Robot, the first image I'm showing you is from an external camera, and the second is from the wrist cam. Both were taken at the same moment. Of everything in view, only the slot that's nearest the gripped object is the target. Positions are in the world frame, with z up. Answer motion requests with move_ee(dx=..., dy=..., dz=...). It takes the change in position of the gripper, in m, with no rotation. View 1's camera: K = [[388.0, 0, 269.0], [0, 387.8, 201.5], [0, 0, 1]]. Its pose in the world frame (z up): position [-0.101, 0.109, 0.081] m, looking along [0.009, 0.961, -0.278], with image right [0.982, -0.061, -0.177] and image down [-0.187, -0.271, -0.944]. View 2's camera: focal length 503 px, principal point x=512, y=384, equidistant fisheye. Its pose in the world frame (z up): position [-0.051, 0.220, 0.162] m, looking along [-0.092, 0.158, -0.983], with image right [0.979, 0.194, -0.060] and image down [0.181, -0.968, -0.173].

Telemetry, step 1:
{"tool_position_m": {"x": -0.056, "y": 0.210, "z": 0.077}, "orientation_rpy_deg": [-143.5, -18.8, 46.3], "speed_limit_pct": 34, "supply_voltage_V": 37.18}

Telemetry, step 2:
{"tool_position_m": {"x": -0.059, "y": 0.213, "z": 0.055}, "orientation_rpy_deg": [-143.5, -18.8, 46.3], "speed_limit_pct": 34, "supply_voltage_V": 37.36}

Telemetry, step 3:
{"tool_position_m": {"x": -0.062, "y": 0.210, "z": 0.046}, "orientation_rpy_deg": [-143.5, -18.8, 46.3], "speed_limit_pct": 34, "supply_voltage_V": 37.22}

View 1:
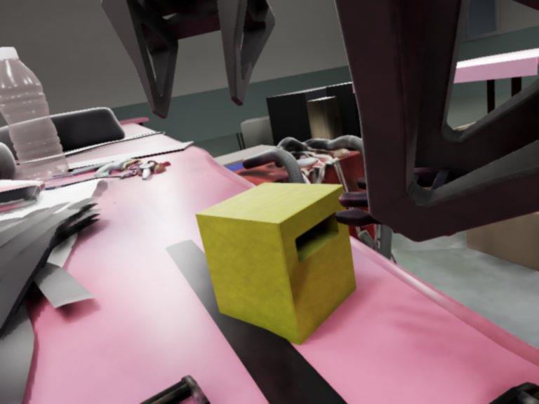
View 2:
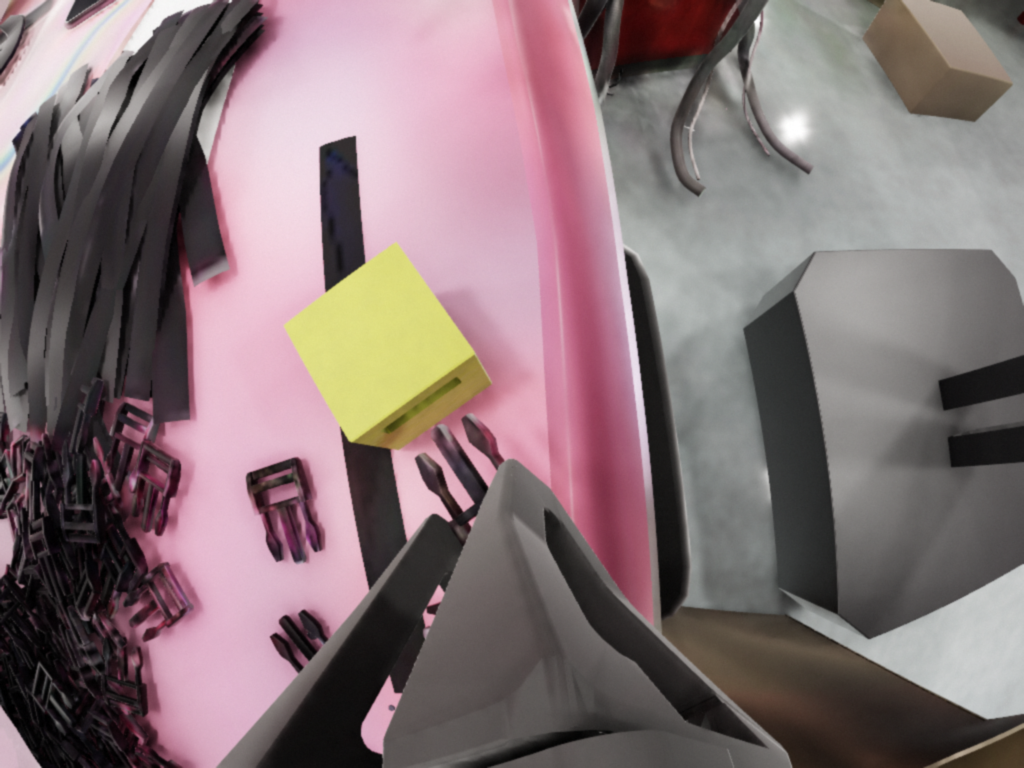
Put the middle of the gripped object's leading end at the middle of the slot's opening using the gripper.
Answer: move_ee(dx=-0.008, dy=0.005, dz=-0.013)
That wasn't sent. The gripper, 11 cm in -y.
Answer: move_ee(dx=0.000, dy=-0.110, dz=0.000)
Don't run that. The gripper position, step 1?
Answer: {"x": -0.056, "y": 0.210, "z": 0.077}
